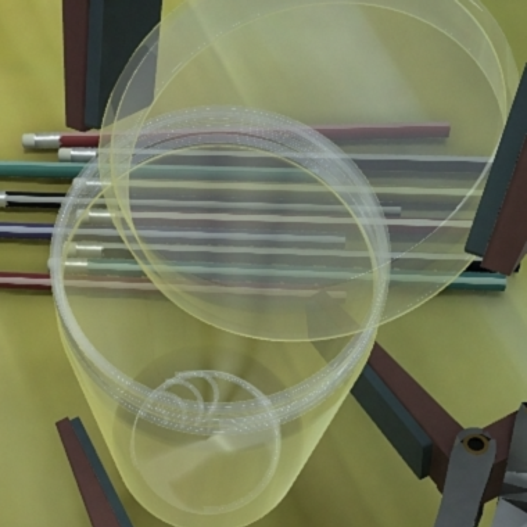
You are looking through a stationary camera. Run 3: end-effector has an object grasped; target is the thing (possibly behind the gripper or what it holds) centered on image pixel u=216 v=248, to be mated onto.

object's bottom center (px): [302, 158]
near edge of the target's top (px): [190, 412]
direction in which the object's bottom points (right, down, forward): [0.36, 0.33, 0.87]
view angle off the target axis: 25°
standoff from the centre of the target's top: 11.7 mm
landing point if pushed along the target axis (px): [295, 189]
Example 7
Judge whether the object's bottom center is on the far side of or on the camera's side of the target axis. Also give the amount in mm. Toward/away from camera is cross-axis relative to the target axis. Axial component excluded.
far side, 14.8 mm
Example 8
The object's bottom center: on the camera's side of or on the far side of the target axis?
far side
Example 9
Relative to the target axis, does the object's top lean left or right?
left
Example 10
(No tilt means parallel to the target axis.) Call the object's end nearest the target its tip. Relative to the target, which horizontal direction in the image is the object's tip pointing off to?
Right
